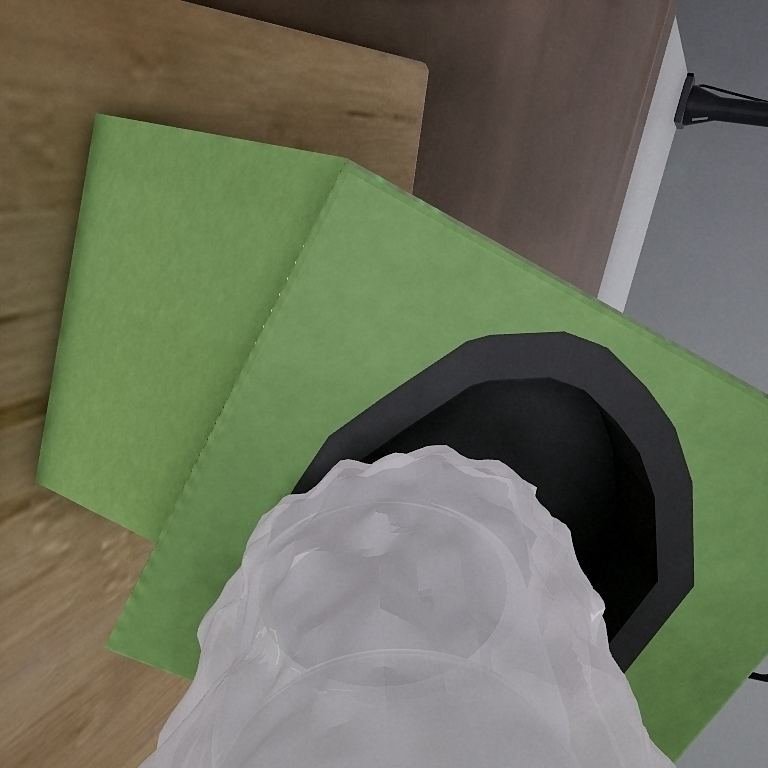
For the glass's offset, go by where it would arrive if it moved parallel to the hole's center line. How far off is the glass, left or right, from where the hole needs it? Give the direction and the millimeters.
15.0 mm left
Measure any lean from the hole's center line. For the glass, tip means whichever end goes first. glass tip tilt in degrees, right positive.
1.6
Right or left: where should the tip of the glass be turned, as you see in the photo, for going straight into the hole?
left
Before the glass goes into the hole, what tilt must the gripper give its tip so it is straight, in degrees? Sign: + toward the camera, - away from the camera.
-6.8°
